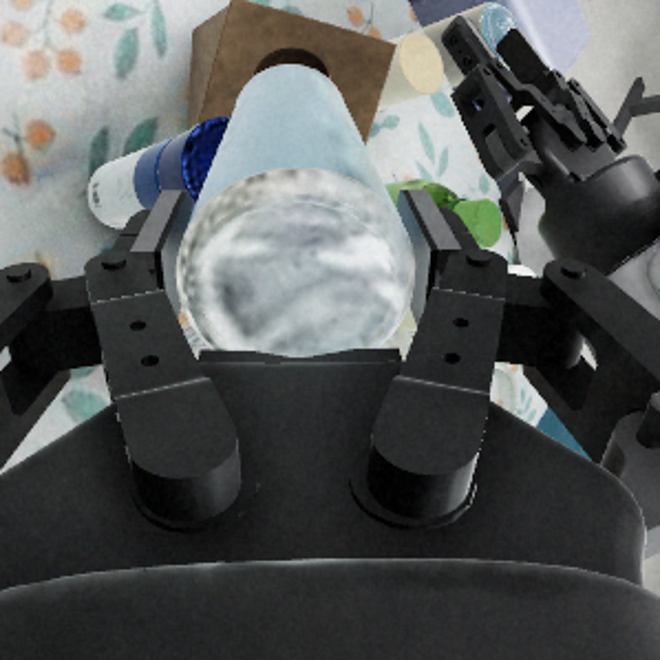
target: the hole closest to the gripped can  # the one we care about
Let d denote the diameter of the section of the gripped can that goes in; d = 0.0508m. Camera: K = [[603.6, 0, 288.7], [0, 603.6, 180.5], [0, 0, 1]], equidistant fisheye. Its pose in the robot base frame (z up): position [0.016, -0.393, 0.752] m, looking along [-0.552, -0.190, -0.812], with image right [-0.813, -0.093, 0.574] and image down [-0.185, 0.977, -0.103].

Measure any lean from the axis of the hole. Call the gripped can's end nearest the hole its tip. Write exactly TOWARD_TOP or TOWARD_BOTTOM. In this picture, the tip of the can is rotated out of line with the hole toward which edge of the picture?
TOWARD_TOP

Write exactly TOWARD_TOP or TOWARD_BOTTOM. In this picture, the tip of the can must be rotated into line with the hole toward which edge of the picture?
TOWARD_BOTTOM

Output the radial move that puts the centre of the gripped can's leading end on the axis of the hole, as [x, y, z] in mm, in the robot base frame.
[-0.7, 0.3, 0.2]

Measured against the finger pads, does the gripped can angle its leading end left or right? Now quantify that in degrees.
0°

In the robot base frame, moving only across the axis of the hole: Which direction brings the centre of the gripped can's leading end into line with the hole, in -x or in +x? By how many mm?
-x, 0.7 mm
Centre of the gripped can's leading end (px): (290,119)
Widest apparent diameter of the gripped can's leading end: 112 px
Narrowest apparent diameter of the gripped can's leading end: 108 px
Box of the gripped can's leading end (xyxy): [234, 64, 346, 172]
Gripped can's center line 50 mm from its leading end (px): (291,153)
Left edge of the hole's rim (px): (250,88)
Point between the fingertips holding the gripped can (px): (295,229)
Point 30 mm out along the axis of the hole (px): (291,94)
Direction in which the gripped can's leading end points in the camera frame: [-0.01, -0.35, 0.94]
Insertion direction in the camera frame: [0.00, -0.27, 0.96]
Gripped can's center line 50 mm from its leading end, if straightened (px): (290,142)
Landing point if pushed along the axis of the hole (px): (290,87)
